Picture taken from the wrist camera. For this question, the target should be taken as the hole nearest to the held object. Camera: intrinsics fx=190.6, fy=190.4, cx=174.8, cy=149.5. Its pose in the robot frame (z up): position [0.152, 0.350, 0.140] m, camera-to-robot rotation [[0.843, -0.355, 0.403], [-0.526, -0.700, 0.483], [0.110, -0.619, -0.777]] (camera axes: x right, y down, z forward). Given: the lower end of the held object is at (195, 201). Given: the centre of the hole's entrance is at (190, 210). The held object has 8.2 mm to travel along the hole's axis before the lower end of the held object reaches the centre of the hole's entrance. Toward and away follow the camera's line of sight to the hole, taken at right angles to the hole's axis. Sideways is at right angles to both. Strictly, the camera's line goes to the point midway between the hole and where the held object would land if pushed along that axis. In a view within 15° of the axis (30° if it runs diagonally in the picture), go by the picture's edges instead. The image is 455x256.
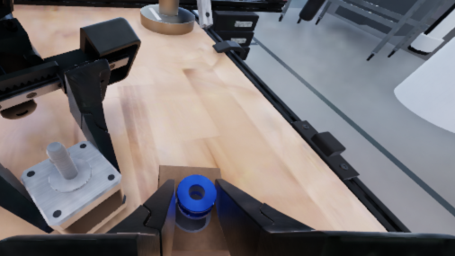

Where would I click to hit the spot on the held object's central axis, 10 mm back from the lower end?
(196, 195)

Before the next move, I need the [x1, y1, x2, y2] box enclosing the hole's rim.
[171, 193, 209, 230]

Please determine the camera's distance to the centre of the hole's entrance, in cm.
11.9 cm

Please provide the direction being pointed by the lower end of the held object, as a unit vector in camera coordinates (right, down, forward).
[0.03, 0.57, 0.82]

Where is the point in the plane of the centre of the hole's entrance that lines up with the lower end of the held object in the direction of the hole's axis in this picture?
(192, 207)

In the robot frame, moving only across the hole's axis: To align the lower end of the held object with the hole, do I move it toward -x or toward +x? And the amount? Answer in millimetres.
-x, 2 mm

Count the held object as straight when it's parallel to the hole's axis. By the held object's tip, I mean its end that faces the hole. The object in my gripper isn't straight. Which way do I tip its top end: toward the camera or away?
Away from the camera.

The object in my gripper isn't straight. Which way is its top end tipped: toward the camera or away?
Toward the camera.

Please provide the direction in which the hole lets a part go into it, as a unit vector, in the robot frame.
[0.00, 0.00, -1.00]

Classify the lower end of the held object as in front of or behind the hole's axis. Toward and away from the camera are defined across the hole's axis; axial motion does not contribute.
behind

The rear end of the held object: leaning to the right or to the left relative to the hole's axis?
left

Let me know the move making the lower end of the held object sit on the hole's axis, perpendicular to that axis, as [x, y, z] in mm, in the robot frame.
[-2.2, -1.3, 0.0]
